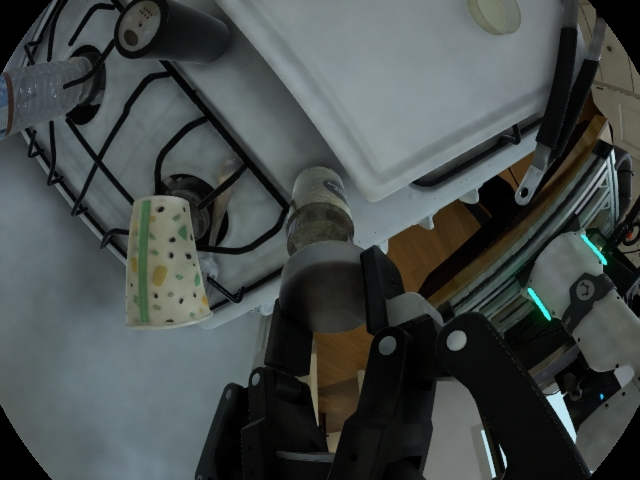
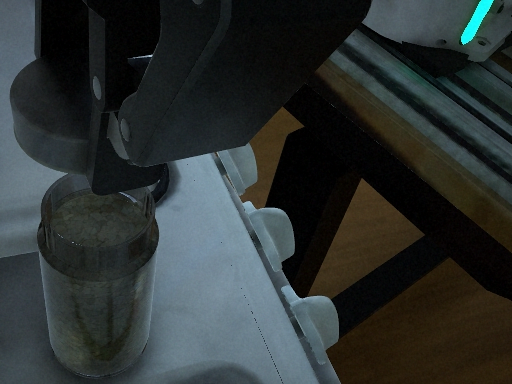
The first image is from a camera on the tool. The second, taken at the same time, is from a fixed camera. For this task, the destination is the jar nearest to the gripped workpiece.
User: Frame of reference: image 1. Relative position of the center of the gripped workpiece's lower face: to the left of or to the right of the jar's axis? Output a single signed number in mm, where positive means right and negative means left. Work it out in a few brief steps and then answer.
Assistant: Leading end at (330, 281), jar at (320, 247)
Gap along the axis ≈ 32.7 mm
Pushed straight on, it lands at (327, 241)
Its miss has a component of 7.9 px right
Scale that way ≈ 1.76 px/mm
Offset = 7.9 / 1.76 = 4.5 mm
Final answer: 4.5
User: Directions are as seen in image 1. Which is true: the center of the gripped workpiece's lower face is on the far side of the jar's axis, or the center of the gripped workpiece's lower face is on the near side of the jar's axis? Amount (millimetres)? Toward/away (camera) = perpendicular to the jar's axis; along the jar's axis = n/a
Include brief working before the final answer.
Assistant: Image 1: leading end at (330, 281), jar at (320, 247)
Image 2: leading end at (91, 124), jar at (99, 206)
Let g be the gap along the axis, d the offset away from image 1's camera, and s the offset to the right in image 1
s ≈ 4.5 mm
In image 1 it looks 15.9 mm out along the axis: 0.59 g + 0.81 d - 0.02 s = 15.9
In image 2 it looks 25.7 mm out along the axis: 0.66 g - 0.26 d + 0.71 s = 25.7
Solving: g = 32.5 mm, d = -4.0 mm
Final answer: near side, 4.0 mm
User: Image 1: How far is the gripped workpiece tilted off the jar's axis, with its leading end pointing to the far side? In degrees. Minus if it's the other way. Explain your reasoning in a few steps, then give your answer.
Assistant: Leading end at (330, 281)
10 mm back along its center line: (331, 297)
If it were straight, that would be at (331, 297)
The difference has a component of 0.6 px to the near side
At about 1.56 px/mm, that's 0.6 / 1.56 = 0.4 mm
Its back end leans asin(0.4 / 10) = 2° that way, so its leading end points to the far side
Final answer: 2
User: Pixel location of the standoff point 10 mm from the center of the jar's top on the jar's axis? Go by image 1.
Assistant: (320, 258)
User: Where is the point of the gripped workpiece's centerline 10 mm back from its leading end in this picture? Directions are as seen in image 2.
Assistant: (89, 99)
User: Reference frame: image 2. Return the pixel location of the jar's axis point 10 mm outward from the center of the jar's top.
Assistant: (99, 186)
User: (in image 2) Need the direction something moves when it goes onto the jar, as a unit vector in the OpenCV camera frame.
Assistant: [-0.18, 0.67, 0.72]
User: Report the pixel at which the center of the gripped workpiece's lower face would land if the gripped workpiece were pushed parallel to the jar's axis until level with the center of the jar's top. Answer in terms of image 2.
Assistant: (92, 194)
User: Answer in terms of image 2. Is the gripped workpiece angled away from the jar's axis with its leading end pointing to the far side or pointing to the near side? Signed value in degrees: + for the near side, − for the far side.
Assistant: 0
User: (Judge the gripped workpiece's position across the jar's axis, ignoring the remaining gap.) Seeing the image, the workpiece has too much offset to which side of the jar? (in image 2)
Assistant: The left
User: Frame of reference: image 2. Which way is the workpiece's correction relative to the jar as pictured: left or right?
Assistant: Right
